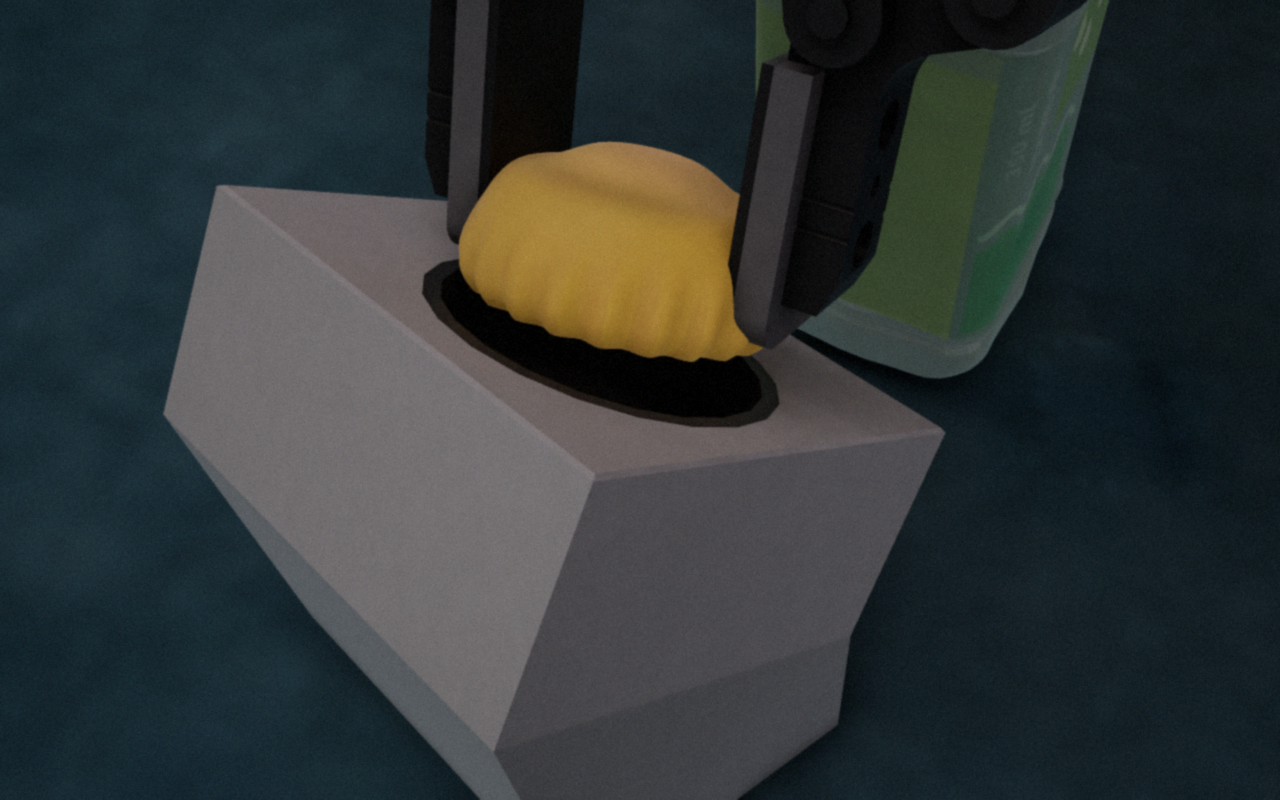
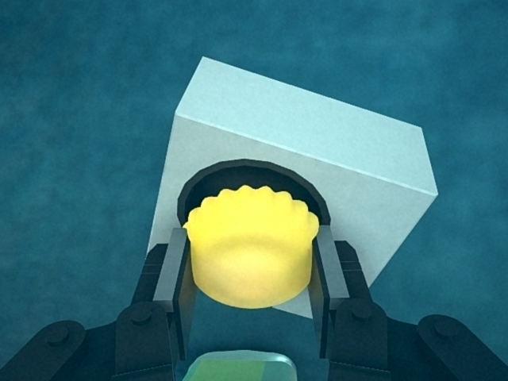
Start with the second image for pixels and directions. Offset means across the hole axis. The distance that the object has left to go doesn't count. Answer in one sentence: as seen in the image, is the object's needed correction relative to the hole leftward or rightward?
Its needed correction is leftward.
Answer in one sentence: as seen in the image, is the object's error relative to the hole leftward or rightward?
Its error is rightward.
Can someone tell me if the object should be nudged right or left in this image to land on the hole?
It should be nudged left.
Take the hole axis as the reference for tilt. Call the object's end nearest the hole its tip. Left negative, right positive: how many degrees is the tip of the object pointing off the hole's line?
-7°
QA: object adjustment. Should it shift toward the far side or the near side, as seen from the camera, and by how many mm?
Near side, 1.9 mm
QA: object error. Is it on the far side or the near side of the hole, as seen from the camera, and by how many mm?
Far side, 1.9 mm
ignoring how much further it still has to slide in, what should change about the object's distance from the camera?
make it closer
